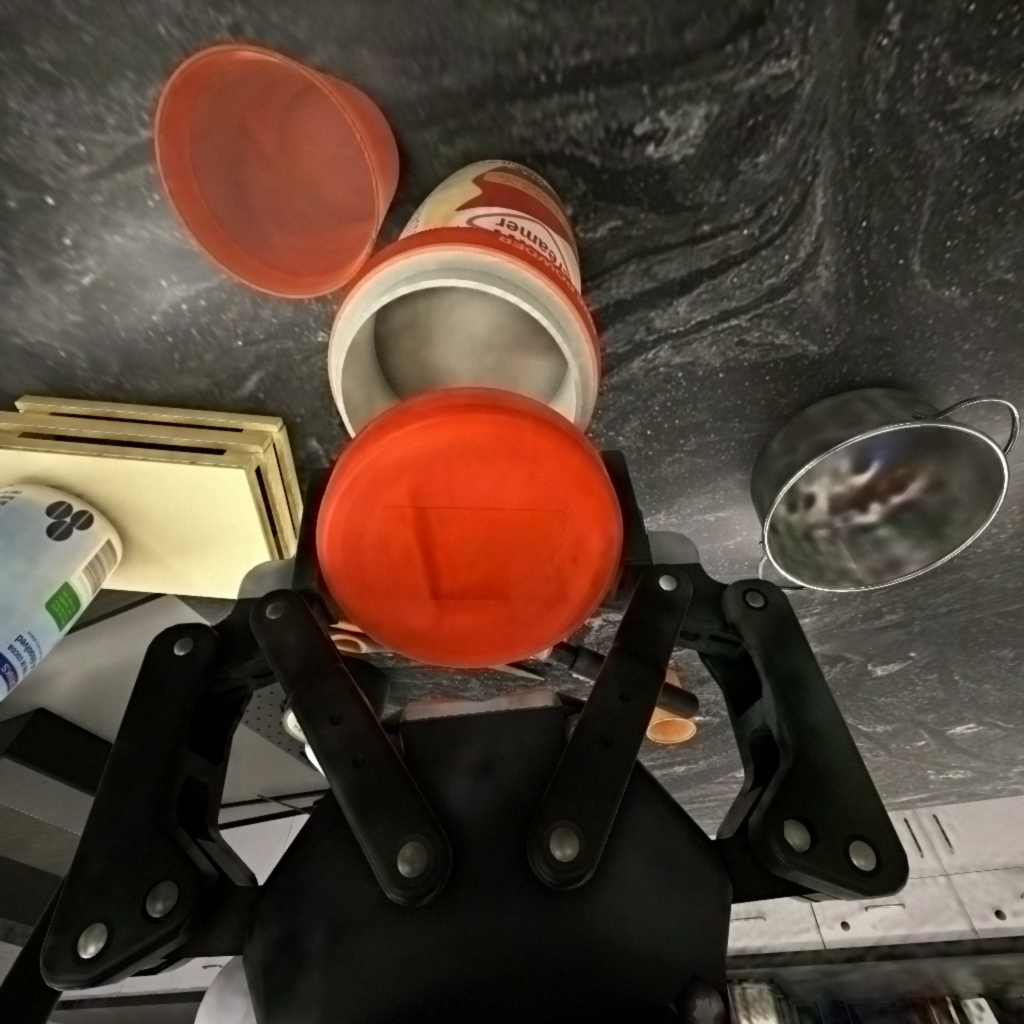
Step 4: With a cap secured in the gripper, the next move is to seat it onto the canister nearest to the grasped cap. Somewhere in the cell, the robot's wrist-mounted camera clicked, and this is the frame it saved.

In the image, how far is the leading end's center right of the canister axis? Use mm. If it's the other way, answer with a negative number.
9
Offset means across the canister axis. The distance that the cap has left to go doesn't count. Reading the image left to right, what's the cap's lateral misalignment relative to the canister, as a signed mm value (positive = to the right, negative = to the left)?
+9 mm
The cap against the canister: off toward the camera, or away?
away
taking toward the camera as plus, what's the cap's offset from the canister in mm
-22 mm
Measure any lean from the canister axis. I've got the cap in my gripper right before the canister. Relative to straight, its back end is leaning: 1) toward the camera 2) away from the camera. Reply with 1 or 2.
1
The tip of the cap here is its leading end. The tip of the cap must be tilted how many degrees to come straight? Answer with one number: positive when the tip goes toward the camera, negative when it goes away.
+12°
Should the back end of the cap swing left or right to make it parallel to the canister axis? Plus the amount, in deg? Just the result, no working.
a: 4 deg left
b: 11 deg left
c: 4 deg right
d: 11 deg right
a
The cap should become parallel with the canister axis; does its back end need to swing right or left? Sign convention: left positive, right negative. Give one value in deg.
4
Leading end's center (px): (473, 528)
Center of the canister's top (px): (458, 406)
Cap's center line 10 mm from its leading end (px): (473, 549)
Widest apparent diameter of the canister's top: 251 px
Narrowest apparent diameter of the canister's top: 216 px
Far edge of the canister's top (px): (444, 500)
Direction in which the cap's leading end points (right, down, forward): [-0.08, -0.49, 0.87]
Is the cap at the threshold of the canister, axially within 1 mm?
No
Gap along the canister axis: 22 mm
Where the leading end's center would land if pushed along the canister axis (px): (480, 478)
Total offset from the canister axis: 24 mm
